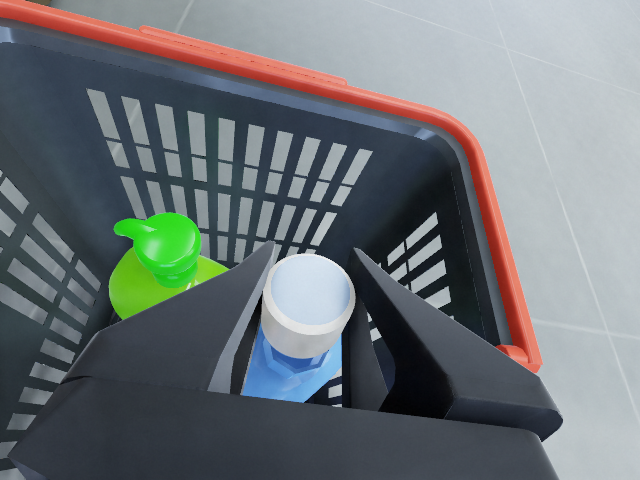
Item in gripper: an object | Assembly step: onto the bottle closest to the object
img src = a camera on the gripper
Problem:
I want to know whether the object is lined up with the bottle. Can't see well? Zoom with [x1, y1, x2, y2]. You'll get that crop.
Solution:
[230, 210, 420, 400]
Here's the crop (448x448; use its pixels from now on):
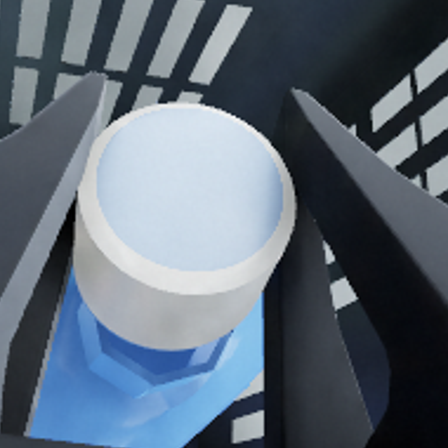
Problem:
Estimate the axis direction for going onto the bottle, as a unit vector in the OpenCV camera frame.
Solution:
[-0.25, 0.46, 0.85]
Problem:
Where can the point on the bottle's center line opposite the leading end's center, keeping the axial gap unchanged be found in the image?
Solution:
(173, 296)
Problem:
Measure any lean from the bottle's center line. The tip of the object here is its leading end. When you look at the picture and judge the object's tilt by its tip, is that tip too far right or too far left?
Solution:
The tip is too far right.
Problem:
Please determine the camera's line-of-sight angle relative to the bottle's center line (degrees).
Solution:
16
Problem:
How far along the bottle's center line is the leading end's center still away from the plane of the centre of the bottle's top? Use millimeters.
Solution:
5.2 mm
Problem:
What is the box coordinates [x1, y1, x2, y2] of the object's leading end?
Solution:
[72, 175, 262, 352]
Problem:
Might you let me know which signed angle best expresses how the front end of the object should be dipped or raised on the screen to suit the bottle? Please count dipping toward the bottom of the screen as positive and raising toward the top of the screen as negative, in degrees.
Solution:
-12°
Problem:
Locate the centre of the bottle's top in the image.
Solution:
(166, 303)
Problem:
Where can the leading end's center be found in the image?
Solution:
(169, 256)
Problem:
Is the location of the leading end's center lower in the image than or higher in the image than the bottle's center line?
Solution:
higher
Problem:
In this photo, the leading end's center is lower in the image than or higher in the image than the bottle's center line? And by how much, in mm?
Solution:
6.0 mm higher
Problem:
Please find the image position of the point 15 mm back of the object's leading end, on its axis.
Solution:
(183, 208)
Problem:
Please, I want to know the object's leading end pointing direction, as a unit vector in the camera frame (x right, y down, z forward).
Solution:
[-0.18, 0.64, 0.75]
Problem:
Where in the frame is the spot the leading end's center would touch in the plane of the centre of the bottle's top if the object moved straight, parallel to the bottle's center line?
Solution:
(162, 265)
